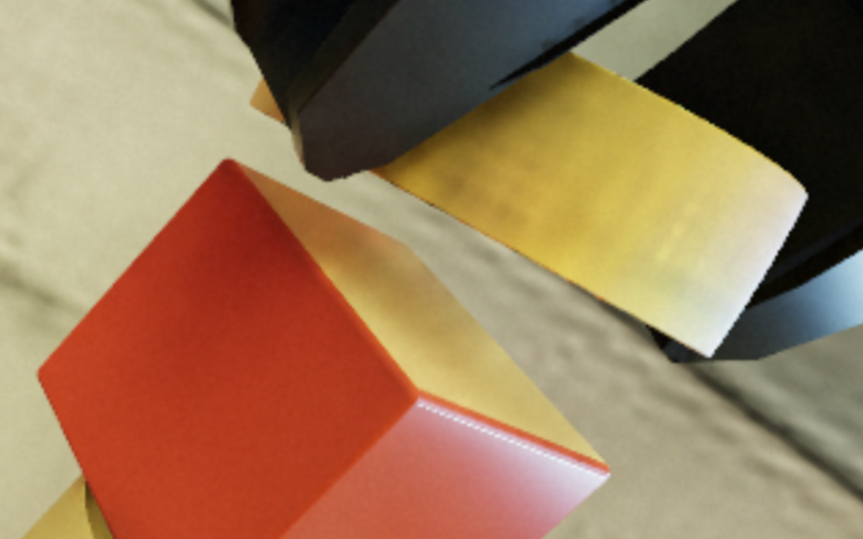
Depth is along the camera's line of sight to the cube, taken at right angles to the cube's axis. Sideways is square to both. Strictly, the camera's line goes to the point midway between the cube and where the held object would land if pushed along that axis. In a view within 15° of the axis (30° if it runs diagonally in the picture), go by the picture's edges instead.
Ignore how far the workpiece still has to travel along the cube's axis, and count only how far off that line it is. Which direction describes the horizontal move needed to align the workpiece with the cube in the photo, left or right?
Right

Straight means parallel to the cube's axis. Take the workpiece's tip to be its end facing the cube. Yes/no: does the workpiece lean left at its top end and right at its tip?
yes

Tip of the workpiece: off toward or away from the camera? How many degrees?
Toward, 8.9°

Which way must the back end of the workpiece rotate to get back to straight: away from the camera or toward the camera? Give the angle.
Toward the camera, 8.9°

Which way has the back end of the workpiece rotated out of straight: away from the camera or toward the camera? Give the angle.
Away from the camera, 8.9°
